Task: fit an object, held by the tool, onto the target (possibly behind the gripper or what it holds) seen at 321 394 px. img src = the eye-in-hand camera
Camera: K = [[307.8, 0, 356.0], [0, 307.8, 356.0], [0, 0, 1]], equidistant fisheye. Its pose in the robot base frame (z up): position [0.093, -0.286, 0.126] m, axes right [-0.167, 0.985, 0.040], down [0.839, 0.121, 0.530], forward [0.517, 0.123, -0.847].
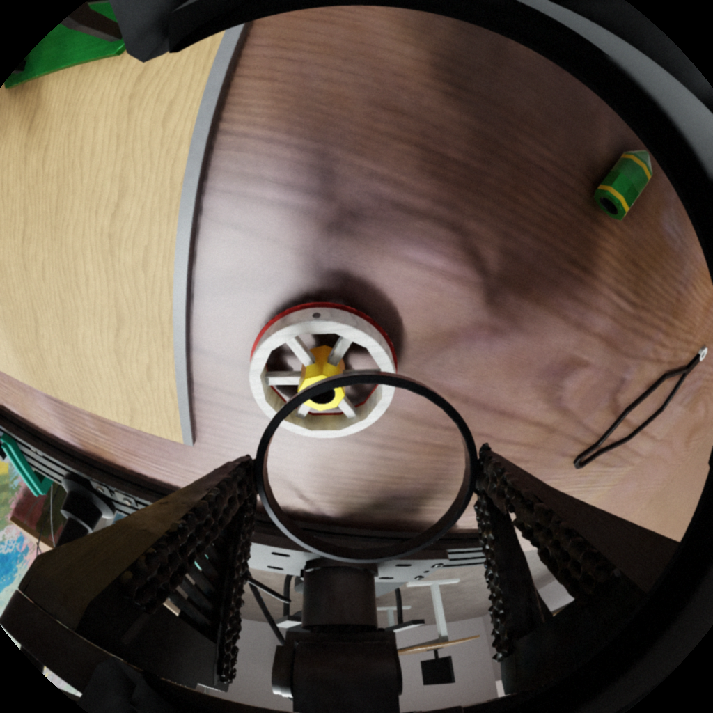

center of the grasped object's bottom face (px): [366, 477]
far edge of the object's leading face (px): [362, 552]
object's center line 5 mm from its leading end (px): [367, 485]
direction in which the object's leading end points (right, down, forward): [0.00, -0.15, 0.99]
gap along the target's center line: 41.8 mm
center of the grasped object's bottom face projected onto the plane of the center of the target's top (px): [360, 397]
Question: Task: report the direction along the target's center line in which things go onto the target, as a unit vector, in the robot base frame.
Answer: [0.00, 0.00, -1.00]
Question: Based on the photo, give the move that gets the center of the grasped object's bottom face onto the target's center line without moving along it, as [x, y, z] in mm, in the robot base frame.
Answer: [0.7, -16.8, 0.0]
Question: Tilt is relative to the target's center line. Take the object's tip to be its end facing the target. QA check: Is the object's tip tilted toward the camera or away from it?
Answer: The tip is tilted 23.1° away from the camera.
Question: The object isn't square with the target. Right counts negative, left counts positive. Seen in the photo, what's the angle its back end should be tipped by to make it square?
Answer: -2.9°
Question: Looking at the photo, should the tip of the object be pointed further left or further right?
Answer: It should be pointed further left.
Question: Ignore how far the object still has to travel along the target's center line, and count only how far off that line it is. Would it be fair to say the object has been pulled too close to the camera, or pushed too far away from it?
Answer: pushed
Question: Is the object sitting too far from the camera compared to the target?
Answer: Yes
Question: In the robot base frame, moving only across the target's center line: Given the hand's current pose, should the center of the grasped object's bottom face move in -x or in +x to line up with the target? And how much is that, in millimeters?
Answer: 0.7 mm +x
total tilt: 23.3 degrees
